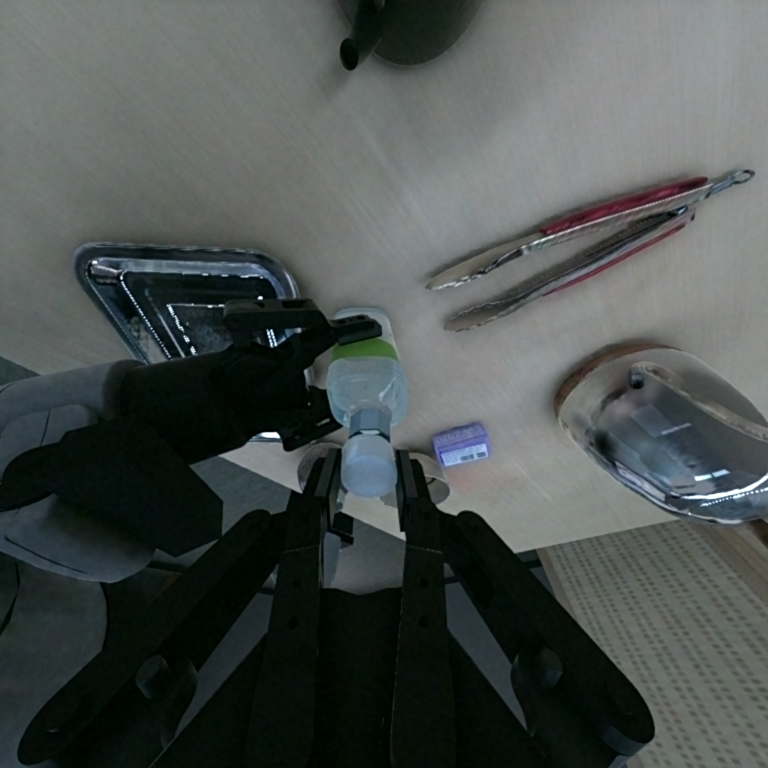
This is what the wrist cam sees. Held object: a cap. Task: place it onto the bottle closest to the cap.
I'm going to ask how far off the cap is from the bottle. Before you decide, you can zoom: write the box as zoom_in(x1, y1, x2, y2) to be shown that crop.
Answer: zoom_in(310, 390, 420, 500)
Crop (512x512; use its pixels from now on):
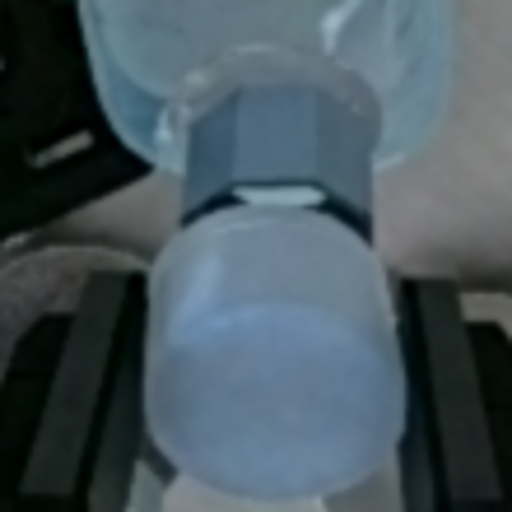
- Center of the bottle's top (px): [277, 242]
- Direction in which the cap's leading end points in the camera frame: [-0.02, -0.43, 0.90]
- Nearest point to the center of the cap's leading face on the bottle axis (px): [275, 278]
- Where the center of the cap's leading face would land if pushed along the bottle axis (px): [270, 263]

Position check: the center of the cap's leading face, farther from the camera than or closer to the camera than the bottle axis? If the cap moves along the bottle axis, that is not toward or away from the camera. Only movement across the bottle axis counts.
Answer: Farther

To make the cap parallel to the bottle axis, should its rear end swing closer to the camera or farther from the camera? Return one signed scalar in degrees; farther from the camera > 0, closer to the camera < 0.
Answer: +15

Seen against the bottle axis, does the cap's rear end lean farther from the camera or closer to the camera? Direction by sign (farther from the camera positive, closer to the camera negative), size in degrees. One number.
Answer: -15
